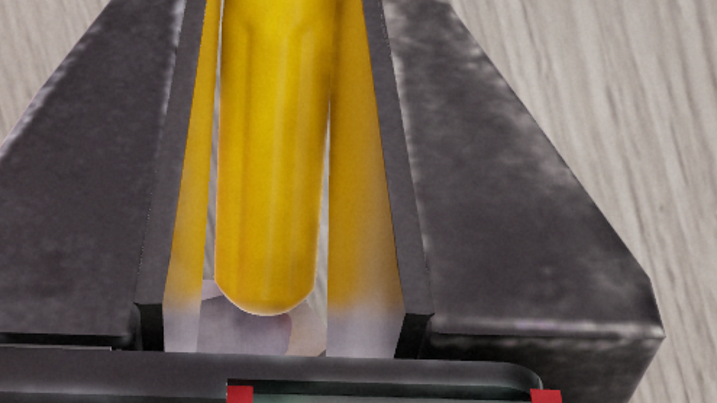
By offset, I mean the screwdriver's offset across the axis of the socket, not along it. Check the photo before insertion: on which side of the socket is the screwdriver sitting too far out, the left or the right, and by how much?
The right, 6.4 mm
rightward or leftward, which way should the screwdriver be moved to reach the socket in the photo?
leftward
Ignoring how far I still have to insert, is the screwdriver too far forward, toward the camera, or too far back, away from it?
It's too far back.
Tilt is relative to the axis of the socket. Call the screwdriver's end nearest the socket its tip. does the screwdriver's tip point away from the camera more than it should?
no
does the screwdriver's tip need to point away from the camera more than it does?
yes
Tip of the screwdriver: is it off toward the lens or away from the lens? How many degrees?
Toward the lens, 4°
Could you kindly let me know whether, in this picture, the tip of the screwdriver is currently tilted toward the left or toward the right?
The tip is tilted toward the left.
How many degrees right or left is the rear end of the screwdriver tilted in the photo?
4° right.
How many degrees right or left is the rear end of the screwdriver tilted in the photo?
4° right.
